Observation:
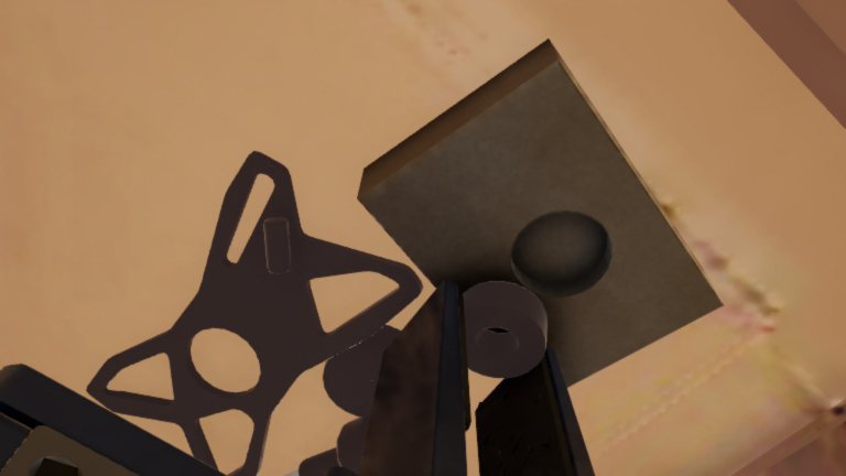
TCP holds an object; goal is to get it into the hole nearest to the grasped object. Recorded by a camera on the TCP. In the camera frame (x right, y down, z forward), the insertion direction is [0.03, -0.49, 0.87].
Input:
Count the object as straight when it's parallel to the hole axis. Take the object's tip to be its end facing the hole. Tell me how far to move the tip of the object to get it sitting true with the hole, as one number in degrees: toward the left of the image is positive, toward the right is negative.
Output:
9°

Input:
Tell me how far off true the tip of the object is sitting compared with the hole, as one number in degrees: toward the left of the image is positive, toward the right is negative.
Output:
-9°

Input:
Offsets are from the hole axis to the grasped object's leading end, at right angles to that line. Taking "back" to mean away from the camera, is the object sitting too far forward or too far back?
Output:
too far back

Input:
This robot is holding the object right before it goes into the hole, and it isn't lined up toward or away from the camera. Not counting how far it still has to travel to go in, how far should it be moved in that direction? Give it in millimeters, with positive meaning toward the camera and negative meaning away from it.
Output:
+12.5 mm

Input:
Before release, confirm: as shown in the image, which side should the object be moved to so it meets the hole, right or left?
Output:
Right

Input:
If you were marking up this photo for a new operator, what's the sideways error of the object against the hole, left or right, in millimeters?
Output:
Left, 17.1 mm

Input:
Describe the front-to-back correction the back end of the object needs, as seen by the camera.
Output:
Leaning toward the camera
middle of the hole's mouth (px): (561, 255)
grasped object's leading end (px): (500, 316)
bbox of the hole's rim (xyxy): [510, 210, 612, 297]
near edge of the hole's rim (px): (554, 211)
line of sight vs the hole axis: 32°
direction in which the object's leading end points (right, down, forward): [0.16, -0.57, 0.81]
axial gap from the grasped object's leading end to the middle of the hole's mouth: 3.4 mm
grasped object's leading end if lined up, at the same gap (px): (563, 262)
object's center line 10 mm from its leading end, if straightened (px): (502, 341)
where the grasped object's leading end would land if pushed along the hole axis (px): (499, 309)
